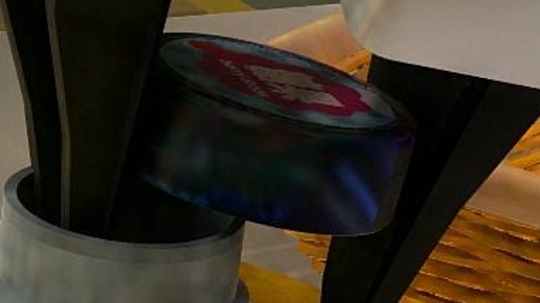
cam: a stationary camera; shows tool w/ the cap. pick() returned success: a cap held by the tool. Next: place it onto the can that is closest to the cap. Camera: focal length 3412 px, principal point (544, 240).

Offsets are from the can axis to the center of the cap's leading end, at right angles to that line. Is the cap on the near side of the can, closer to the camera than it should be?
No
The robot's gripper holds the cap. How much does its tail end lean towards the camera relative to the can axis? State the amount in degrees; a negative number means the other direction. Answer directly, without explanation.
-4
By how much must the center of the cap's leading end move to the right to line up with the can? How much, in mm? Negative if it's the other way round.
-19.7
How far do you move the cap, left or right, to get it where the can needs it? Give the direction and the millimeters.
19.7 mm left
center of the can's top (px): (125, 201)
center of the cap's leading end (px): (249, 178)
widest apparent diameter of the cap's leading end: 297 px
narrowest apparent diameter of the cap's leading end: 82 px
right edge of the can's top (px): (247, 217)
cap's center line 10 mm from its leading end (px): (265, 122)
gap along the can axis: 4.6 mm
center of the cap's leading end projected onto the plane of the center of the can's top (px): (245, 204)
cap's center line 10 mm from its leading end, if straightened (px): (257, 122)
